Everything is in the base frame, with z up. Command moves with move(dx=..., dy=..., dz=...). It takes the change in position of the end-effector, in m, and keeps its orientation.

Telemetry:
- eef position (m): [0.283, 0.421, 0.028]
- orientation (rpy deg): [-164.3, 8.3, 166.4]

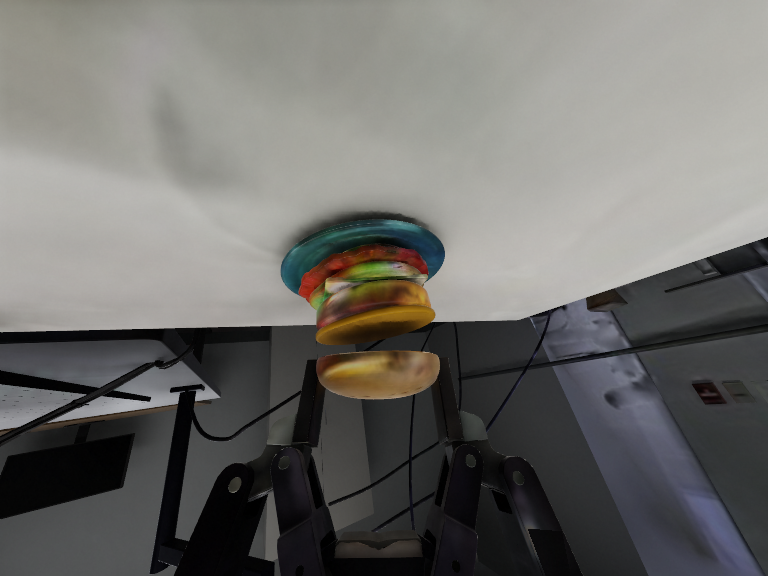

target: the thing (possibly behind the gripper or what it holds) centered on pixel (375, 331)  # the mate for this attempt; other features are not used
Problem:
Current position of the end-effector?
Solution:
[0.283, 0.421, 0.028]
